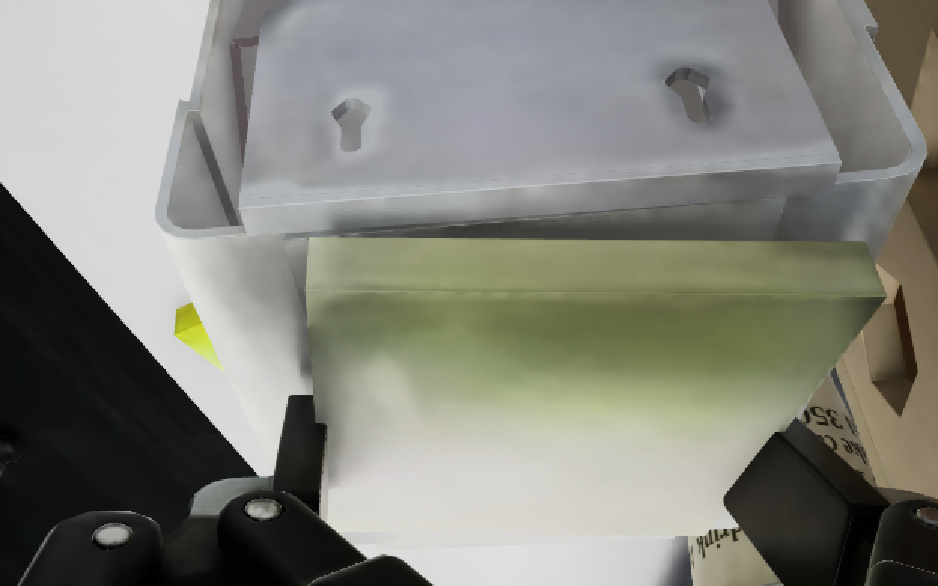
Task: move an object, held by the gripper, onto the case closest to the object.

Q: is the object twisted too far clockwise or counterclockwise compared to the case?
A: clockwise
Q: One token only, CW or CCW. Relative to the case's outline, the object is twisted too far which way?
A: CW
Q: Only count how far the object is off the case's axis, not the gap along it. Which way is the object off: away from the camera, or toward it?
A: toward
